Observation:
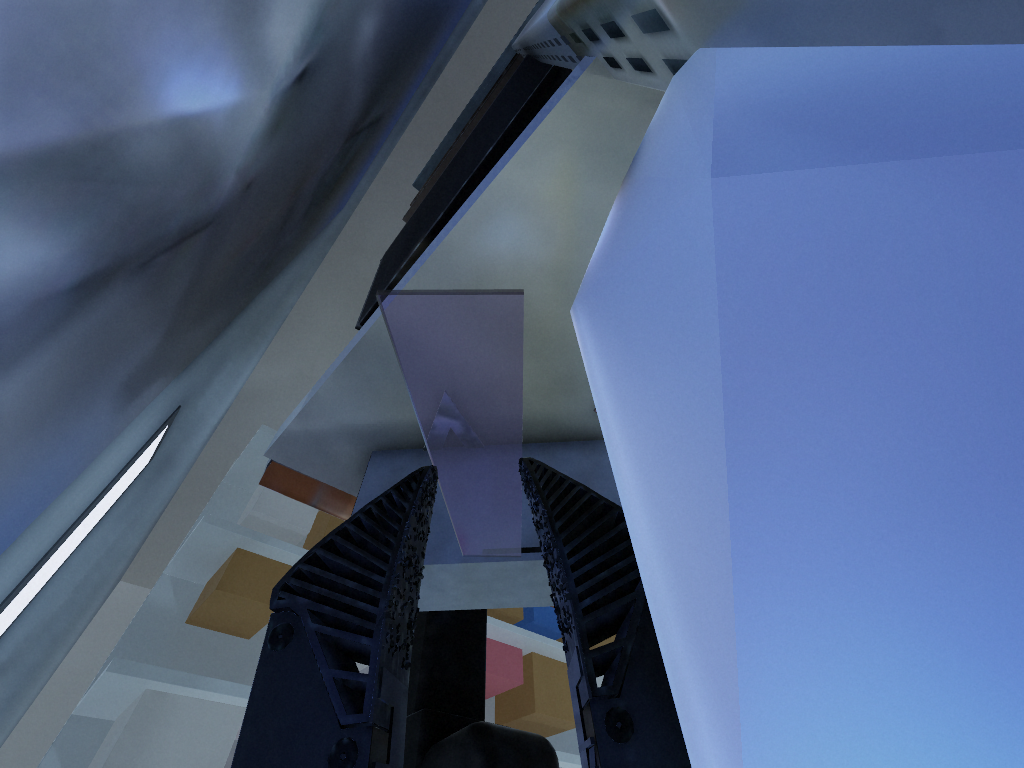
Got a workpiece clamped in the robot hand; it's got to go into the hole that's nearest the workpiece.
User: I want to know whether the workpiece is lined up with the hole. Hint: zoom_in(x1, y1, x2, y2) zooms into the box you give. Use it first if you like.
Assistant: zoom_in(370, 370, 650, 650)
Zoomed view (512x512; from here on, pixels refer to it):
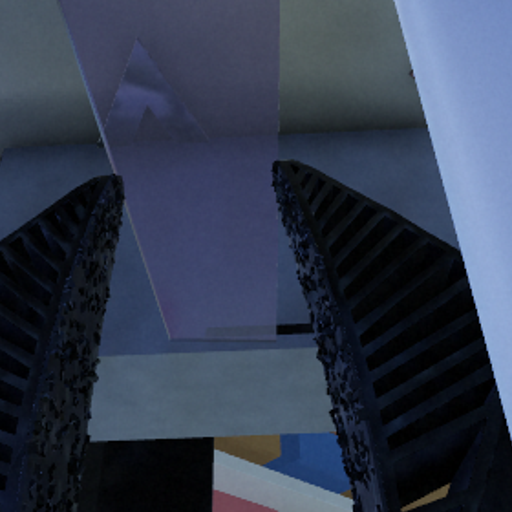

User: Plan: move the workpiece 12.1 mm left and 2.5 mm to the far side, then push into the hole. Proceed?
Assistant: Not yet. That move goes the wrong way. Tilt the workpiece's back end 13 deg to the far side, pivoting on its leading end. Shift the workpiece 12.1 mm right and 2.5 mm to the far side. Then slide it straight in.

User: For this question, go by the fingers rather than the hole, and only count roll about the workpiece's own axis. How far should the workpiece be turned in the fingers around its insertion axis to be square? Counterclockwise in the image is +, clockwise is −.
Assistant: 6°

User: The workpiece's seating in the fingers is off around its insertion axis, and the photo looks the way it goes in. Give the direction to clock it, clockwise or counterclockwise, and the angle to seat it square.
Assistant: counterclockwise, 6°
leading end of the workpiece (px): x=223, y=339
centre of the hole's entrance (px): x=268, y=330
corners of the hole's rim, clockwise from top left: x=214, y=327, x=321, y=323, x=322, y=332, x=214, y=336
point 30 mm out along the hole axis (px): x=262, y=263
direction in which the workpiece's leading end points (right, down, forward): [0.01, 0.63, 0.78]
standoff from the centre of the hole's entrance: 3.1 mm
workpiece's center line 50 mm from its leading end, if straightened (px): x=204, y=219
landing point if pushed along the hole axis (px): x=224, y=345
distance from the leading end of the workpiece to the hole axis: 12.3 mm
